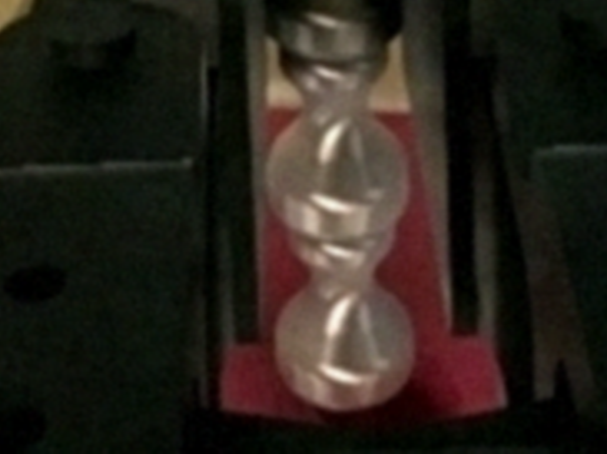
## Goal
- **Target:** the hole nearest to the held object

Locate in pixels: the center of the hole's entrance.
[386, 395]
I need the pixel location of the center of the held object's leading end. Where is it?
[345, 366]
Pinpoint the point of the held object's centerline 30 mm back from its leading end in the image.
[334, 45]
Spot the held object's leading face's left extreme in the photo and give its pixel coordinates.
[277, 360]
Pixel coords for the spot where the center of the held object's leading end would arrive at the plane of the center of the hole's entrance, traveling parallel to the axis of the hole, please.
[342, 389]
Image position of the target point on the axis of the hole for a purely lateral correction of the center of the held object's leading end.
[389, 372]
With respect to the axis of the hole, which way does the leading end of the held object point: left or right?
right
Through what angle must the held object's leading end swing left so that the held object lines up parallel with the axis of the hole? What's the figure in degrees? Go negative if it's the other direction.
8
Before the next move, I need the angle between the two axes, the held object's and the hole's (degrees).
8 deg
